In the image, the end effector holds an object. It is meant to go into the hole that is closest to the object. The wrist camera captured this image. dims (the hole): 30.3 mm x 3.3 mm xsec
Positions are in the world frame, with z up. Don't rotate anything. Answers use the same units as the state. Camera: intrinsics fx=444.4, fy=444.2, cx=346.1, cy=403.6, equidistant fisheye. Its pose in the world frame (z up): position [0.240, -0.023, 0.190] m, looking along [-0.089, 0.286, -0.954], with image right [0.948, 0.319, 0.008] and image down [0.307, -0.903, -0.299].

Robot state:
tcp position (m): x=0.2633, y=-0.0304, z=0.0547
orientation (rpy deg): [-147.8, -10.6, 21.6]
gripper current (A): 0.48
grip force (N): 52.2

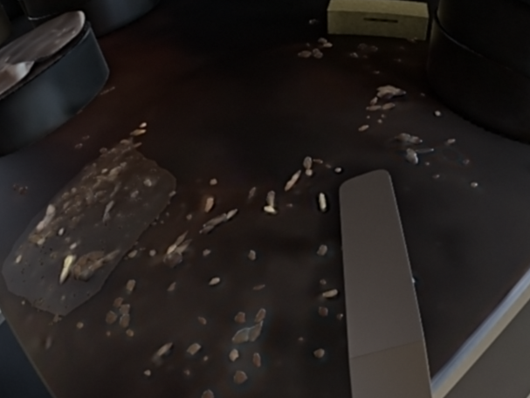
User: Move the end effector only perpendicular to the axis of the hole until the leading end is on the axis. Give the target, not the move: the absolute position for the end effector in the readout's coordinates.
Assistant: x=0.2659, y=-0.0298, z=0.0524
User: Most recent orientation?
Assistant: [-147.8, -10.6, 21.6]
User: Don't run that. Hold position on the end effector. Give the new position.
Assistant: x=0.2633, y=-0.0304, z=0.0547
